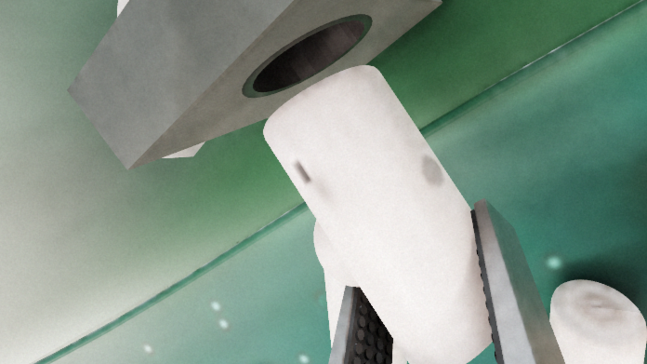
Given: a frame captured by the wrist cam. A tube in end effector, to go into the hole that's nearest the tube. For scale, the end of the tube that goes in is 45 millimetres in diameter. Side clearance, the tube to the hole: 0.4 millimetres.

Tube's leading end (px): [321, 97]
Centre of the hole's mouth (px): [312, 57]
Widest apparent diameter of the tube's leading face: 128 px
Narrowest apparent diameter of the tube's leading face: 30 px
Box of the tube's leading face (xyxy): [261, 62, 373, 130]
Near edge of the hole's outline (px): [302, 40]
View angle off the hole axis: 75°
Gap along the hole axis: 0.015 m
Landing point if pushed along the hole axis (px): [297, 62]
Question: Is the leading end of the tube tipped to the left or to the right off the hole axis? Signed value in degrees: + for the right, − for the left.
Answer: 2
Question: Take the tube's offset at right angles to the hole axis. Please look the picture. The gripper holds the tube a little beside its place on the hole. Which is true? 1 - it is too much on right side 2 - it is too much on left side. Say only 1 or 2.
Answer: 2
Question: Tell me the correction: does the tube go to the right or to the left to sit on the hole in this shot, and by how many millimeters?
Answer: To the right, 6 millimeters
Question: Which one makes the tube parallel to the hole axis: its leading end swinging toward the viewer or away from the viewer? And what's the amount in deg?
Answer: Toward, 5°
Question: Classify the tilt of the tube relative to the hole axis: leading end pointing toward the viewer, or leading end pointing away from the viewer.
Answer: Away
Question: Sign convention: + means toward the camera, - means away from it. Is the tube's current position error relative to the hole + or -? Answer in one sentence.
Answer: The error is +.
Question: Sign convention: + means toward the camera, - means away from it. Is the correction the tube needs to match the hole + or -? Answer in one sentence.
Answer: The correction is -.
